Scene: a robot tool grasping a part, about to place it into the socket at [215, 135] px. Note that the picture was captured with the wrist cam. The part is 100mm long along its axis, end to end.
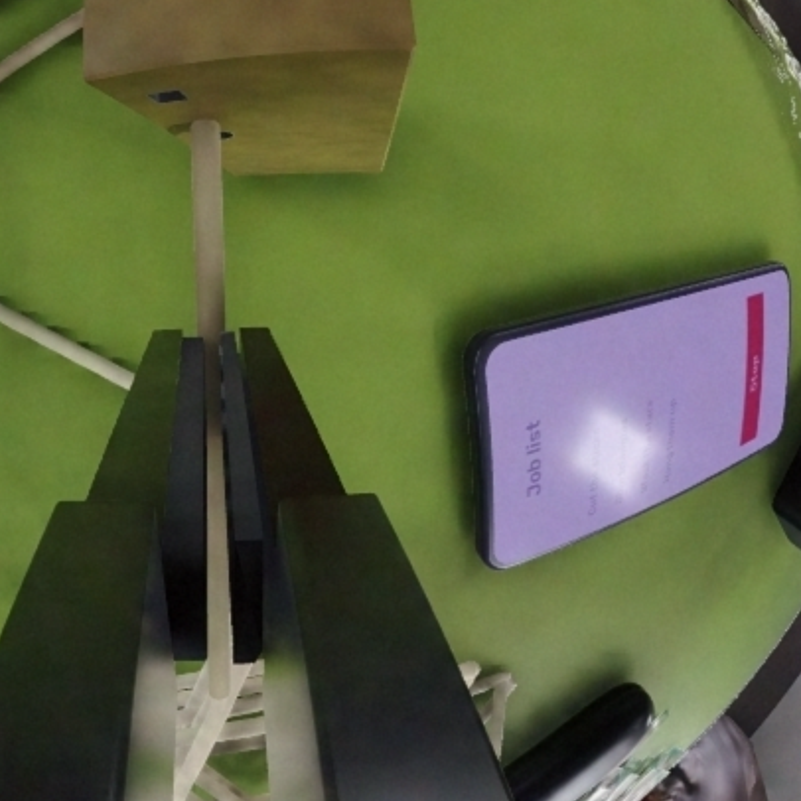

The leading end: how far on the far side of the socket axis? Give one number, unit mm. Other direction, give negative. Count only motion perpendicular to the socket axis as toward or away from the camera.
-10
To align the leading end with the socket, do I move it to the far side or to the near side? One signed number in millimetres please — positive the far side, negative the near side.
10
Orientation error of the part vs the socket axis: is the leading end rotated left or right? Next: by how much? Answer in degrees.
0°
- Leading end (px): (204, 122)
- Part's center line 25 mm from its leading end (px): (210, 291)
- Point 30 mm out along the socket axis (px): (221, 317)
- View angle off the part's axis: 73°
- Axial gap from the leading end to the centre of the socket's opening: 0 mm
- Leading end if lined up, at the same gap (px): (215, 137)
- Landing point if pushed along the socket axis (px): (204, 120)
